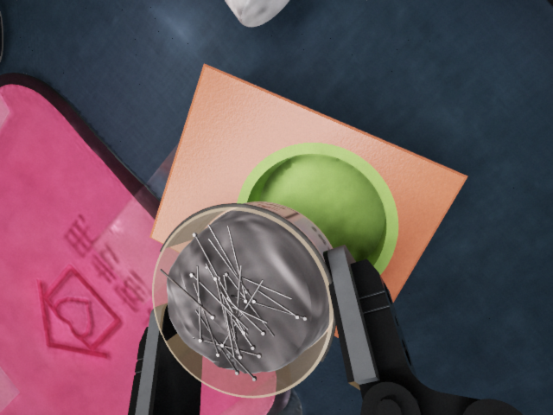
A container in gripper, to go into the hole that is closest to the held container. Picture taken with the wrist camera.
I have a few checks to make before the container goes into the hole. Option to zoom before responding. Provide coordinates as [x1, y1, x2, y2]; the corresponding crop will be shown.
[90, 80, 410, 400]
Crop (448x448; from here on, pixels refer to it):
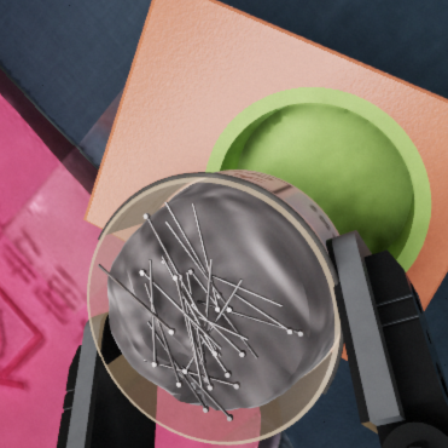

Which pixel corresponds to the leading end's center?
(240,280)

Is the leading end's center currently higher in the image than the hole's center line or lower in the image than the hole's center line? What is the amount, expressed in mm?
Lower, 13.8 mm

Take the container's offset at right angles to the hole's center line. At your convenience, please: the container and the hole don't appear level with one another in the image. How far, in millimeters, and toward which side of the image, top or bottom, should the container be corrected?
Toward the top, 13.8 mm

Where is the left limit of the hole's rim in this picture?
(216,197)

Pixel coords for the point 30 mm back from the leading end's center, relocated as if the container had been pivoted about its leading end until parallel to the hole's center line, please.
(196,339)

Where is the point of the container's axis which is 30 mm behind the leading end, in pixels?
(193,321)

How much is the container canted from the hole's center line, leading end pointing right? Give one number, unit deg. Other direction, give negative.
1

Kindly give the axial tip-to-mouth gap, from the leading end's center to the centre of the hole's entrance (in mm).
30.3 mm

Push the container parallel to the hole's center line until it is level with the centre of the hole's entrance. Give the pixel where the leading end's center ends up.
(269,242)

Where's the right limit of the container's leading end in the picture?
(353,294)

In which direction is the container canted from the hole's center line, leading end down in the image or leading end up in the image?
Down

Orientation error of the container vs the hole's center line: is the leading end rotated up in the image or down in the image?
Down

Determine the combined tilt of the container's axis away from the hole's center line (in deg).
7°
